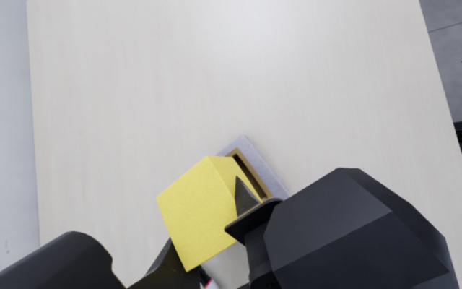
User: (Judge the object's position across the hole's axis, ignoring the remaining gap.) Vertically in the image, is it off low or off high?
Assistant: Low

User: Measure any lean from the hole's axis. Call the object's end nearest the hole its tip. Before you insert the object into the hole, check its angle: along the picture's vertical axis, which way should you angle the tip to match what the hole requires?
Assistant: Up

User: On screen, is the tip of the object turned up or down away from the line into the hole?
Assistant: down

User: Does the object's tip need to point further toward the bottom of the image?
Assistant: No

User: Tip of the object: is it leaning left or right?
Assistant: Right.

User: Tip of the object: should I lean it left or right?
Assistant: Left.

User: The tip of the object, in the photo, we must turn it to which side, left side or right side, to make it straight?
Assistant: left
